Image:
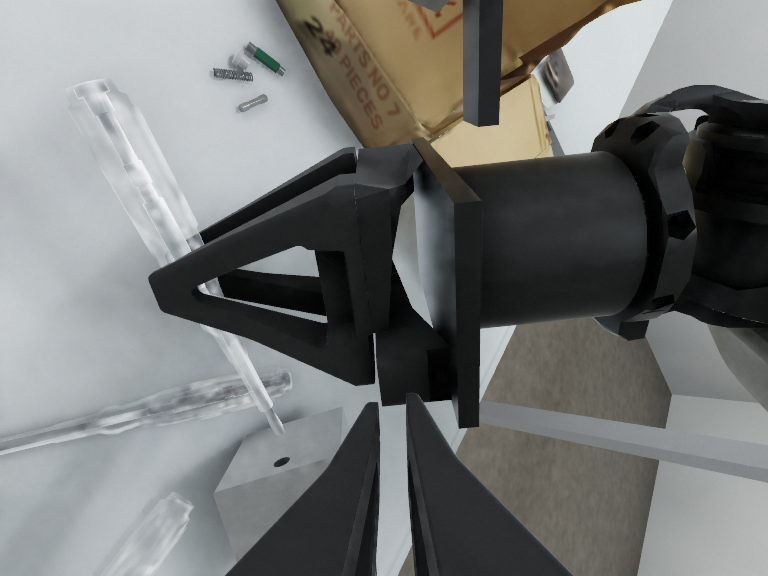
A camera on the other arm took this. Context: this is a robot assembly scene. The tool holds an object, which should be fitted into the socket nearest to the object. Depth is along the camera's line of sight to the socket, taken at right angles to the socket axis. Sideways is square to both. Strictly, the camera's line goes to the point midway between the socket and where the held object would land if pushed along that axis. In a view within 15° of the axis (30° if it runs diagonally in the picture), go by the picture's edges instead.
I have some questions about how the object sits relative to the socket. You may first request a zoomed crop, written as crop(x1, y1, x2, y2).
crop(180, 380, 320, 520)
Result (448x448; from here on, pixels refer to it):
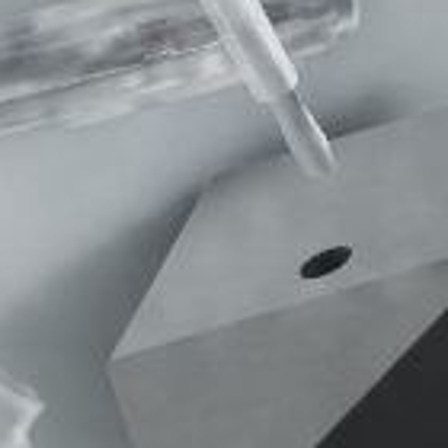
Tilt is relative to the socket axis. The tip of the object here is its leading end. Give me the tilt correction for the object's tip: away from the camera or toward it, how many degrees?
Toward the camera, 18°
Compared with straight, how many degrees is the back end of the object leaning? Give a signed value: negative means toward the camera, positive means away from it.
-18°
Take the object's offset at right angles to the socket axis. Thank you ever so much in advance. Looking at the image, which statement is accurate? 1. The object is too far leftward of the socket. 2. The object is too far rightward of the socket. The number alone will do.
2
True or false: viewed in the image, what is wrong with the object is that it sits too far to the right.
True
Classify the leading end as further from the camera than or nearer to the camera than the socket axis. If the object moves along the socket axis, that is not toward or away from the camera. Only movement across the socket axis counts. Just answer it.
Further
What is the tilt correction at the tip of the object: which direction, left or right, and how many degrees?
Left, 8°
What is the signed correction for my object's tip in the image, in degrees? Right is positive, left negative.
-8°
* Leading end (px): (323, 172)
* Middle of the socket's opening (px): (325, 262)
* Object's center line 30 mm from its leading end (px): (235, 12)
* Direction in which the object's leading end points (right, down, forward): [0.27, 0.85, 0.45]
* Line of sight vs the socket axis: 65°
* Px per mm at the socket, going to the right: 7.9
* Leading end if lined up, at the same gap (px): (304, 197)
